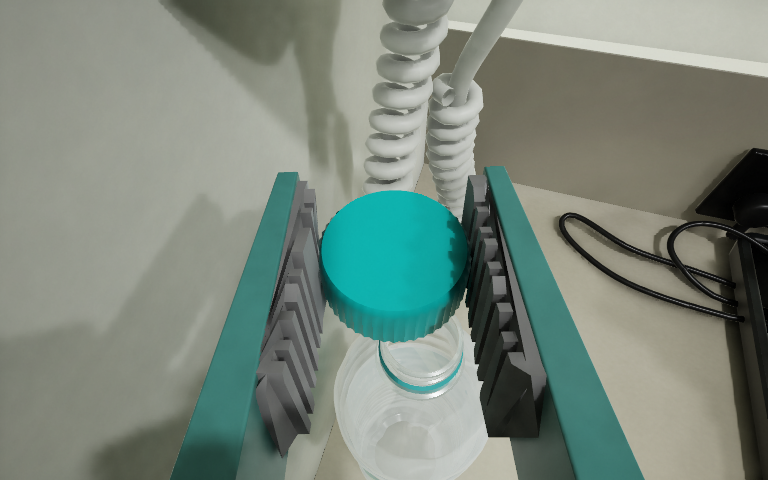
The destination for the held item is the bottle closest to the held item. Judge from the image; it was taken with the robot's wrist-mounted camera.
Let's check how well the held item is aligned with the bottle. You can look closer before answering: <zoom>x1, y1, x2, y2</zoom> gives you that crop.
<zoom>190, 160, 510, 480</zoom>
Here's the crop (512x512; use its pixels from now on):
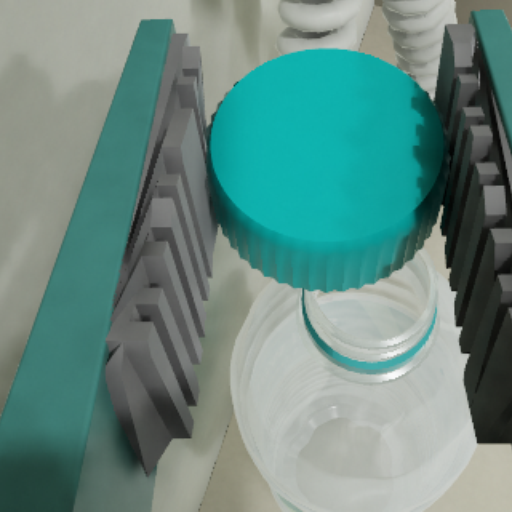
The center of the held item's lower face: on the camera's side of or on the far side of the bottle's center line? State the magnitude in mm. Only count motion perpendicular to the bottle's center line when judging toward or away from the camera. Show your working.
Bottom at [326, 183], bottle at [371, 280]
Gap along the axis ≈ 51.1 mm
Pushed straight on, it lands at [327, 308]
Its miss has a component of 32.3 px towards the camera
Scale that way ≈ 4.69 px/mm
Offset = 32.3 / 4.69 = 6.9 mm
=> 6.9 mm to the camera's side
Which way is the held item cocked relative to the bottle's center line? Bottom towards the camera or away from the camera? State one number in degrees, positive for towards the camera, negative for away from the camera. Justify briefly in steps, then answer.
If it were straight, the held item would be seen about 30° from end-on
It's seen about 30° from end-on
Its upper end leans 30 - 30 = 0°
=> 0
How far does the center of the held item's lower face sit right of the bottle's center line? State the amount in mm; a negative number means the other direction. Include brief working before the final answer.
Bottom at [326, 183], bottle at [371, 280]
Gap along the axis ≈ 51.1 mm
Pushed straight on, it lands at [327, 308]
Its miss has a component of 42.2 px left
Scale that way ≈ 4.89 px/mm
Offset = 42.2 / 4.89 = 8.6 mm
=> -8.6
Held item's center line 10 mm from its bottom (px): [326, 144]
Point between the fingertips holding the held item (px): [322, 89]
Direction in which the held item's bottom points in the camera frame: [0.02, 0.57, 0.82]
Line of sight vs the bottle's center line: 22°
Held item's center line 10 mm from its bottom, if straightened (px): [326, 144]
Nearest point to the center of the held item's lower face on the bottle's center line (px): [389, 147]
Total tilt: 1°
